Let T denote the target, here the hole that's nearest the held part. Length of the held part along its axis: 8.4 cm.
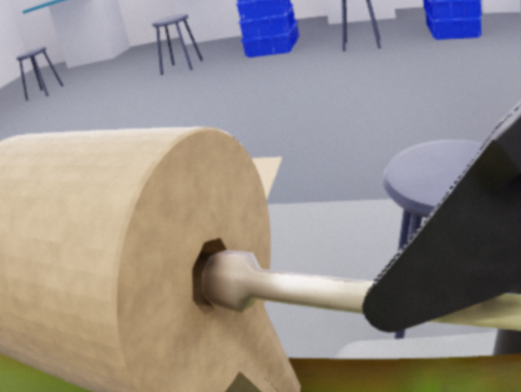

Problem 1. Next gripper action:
It's lined up and straight, so push it straight in.
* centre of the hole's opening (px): (212, 276)
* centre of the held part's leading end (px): (214, 277)
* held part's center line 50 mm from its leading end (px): (490, 309)
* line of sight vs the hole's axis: 61°
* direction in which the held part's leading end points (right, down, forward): [-0.87, -0.05, 0.48]
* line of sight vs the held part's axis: 60°
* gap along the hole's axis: 0 mm
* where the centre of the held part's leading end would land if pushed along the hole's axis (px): (212, 277)
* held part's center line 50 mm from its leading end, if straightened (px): (490, 311)
